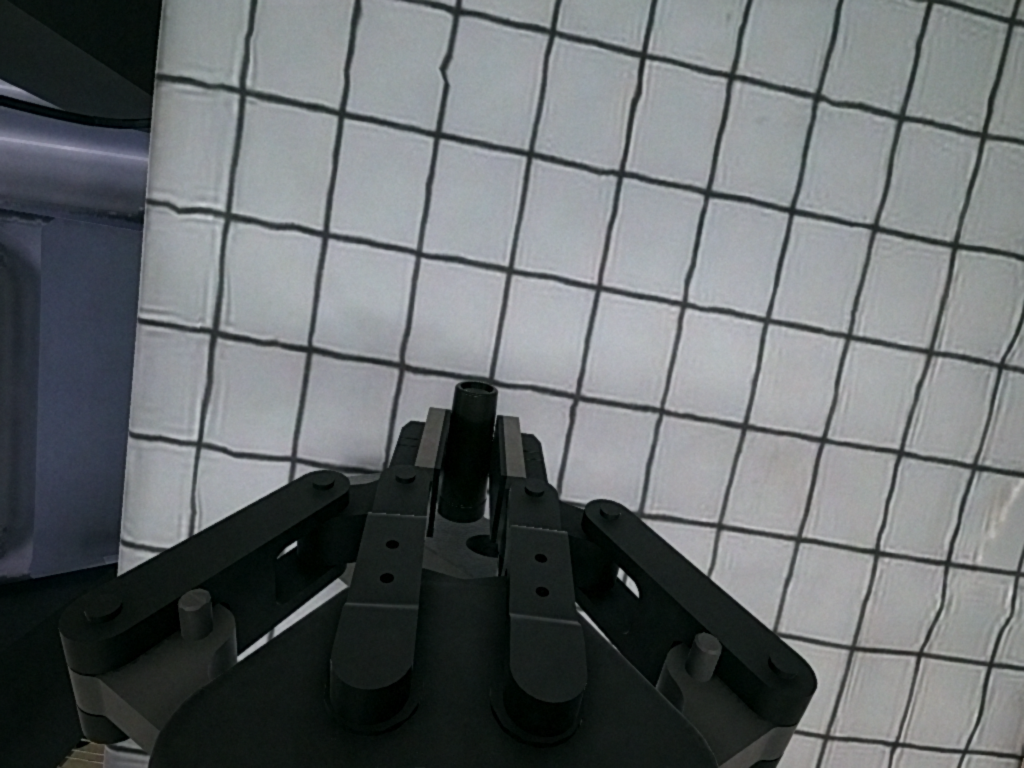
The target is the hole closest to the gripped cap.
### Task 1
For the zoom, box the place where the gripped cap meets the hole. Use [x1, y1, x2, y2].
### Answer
[300, 340, 600, 640]
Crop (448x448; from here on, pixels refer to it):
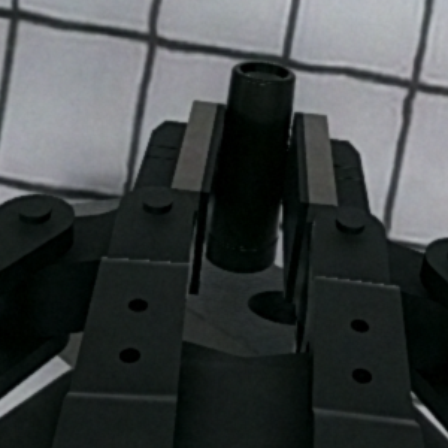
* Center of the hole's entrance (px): x=288, y=307
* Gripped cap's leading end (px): x=239, y=255
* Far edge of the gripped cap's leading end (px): x=243, y=237
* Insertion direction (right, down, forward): [-0.14, 0.98, 0.12]
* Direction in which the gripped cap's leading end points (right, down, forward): [-0.14, 0.94, 0.30]
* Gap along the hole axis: 7.4 mm
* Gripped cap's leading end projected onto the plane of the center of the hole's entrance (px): x=235, y=286
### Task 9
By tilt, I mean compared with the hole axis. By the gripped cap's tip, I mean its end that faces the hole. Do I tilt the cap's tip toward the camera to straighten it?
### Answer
Yes.
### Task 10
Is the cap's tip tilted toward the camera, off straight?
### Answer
No.
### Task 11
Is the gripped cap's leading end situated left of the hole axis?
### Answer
Yes
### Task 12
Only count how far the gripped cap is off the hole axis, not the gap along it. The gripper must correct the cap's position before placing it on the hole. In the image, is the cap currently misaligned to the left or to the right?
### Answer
To the left
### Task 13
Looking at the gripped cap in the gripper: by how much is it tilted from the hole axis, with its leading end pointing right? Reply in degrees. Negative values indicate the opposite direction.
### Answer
0
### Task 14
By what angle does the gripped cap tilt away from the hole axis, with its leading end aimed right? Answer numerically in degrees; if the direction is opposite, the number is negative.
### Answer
0
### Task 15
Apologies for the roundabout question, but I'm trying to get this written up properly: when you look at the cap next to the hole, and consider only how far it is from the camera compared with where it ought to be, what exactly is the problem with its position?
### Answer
It's too far from the camera
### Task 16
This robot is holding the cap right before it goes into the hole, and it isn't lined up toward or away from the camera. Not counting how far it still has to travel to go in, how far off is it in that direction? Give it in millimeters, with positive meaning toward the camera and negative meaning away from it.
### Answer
-7.5 mm
